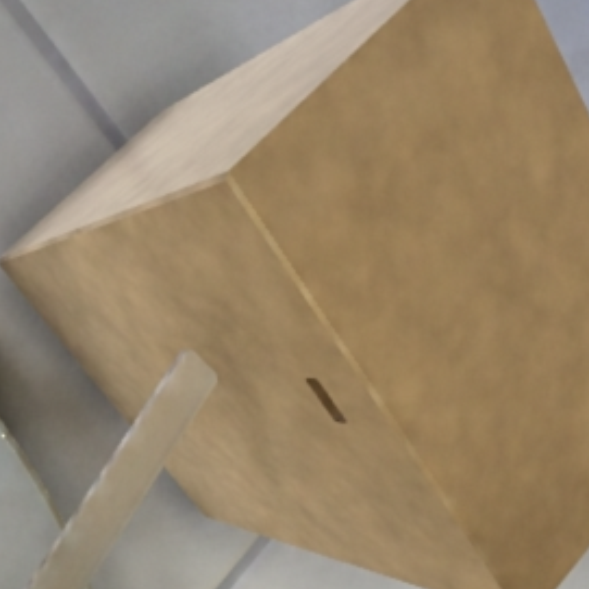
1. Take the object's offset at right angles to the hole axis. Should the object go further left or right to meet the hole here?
right
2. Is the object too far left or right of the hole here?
left
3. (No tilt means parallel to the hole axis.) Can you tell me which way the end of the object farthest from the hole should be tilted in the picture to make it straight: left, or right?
Left
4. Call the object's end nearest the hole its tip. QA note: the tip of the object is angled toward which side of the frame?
Left
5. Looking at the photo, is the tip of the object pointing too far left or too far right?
It's pointing too far left.
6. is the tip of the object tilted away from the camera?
yes
